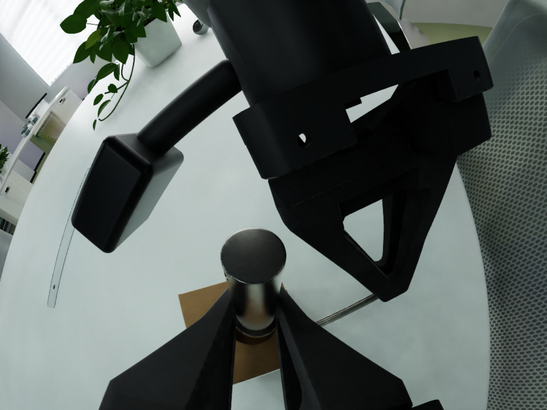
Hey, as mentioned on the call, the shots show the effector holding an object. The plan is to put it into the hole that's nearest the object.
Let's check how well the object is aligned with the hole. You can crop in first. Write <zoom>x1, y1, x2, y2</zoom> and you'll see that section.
<zoom>200, 250, 350, 400</zoom>
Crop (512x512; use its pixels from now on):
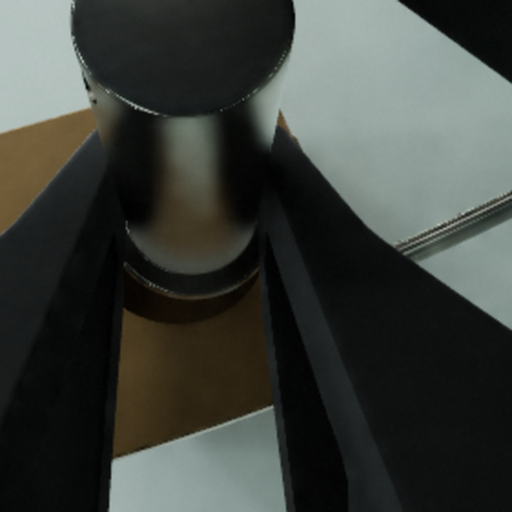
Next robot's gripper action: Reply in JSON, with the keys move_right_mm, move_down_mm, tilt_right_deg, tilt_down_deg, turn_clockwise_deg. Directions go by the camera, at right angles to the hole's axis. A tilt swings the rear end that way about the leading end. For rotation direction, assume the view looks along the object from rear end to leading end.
{"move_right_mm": -2.4, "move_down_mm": 0.7, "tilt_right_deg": 0, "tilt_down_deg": 0, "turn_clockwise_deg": 0}
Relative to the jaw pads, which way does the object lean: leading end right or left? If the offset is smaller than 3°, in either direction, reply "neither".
neither
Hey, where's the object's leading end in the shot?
x=191, y=218
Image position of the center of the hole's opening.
x=176, y=236
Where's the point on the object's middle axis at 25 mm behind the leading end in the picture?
x=189, y=165
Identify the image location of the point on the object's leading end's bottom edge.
x=189, y=300
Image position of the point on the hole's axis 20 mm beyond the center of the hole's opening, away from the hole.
x=172, y=201
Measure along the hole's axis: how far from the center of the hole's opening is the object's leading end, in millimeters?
Can't tell exactly from nearly end-on: probably 4 to 19 mm. A look from the side would settle it.
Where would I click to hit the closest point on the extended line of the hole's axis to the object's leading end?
x=174, y=222
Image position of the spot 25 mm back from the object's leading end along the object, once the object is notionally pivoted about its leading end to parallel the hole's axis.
x=189, y=165
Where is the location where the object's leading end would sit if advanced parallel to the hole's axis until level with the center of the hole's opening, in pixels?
x=192, y=232
